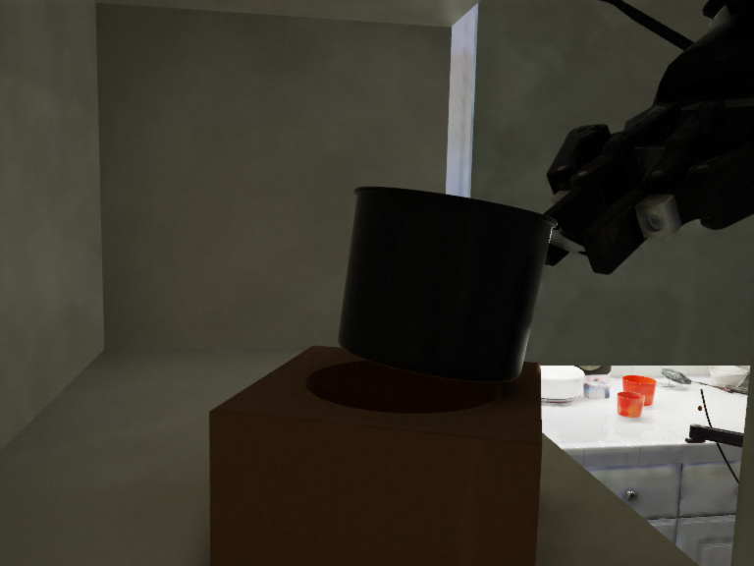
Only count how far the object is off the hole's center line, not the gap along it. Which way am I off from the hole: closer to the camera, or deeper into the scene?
Deeper into the scene.
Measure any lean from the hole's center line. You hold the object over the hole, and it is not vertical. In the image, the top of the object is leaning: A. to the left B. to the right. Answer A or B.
B
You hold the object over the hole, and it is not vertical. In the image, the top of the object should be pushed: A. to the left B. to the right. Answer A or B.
A
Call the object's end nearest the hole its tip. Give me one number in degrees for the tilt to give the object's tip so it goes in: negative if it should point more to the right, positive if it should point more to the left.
-8°
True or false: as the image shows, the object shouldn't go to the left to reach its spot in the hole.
False
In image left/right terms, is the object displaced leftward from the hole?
No
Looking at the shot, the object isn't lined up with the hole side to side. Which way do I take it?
Left
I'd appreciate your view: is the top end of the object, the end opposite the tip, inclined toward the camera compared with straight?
No
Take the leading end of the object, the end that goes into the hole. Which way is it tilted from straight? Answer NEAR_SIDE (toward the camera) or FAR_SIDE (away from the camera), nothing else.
NEAR_SIDE
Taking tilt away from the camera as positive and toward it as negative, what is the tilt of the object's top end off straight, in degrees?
+5°
